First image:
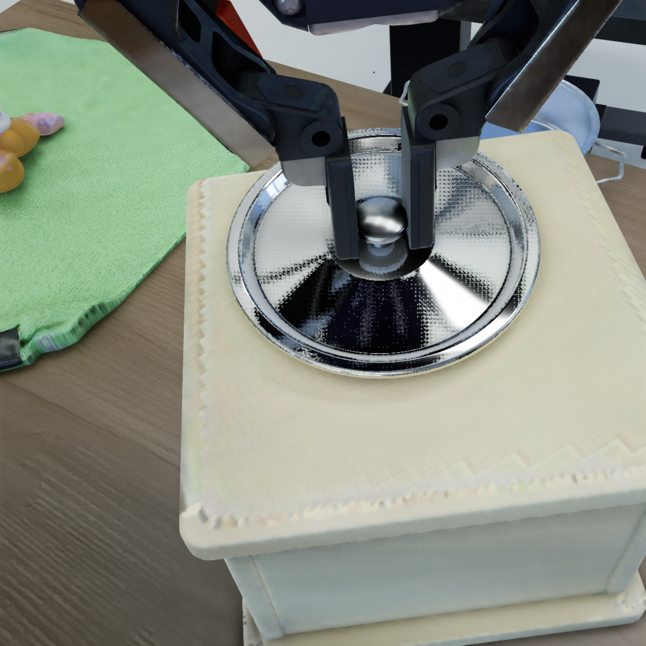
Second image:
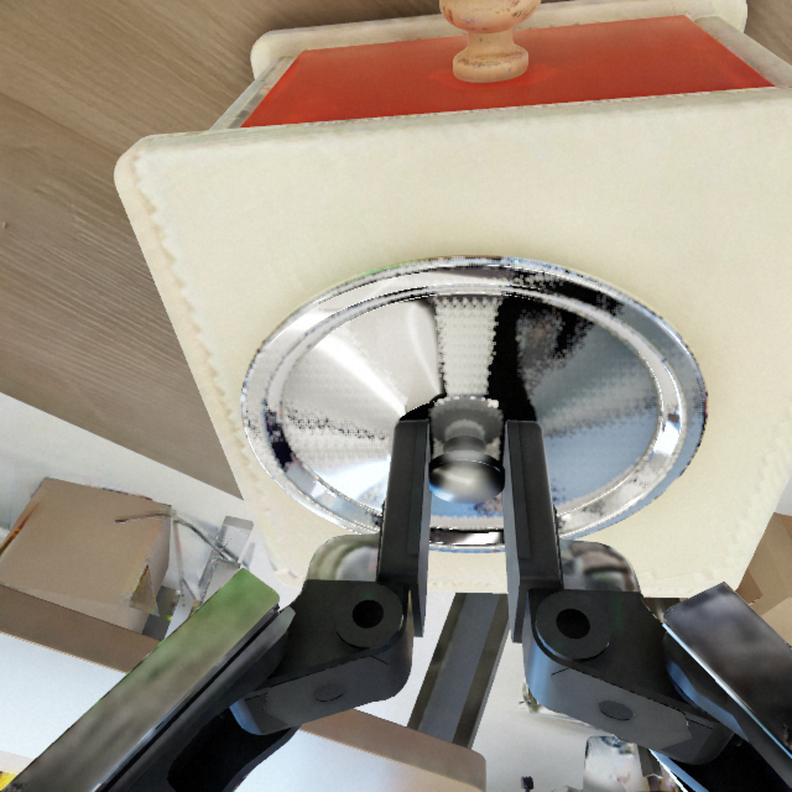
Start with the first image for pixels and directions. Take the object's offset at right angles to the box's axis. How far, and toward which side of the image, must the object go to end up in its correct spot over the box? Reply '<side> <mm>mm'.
right 9mm
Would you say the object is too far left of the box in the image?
Yes
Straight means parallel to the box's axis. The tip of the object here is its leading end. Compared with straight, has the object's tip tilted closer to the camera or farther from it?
Farther from the camera.
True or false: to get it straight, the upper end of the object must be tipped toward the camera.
False
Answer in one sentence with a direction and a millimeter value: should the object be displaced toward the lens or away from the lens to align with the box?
It should be displaced 12 mm toward the lens.
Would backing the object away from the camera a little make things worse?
Yes
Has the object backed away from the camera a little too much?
Yes
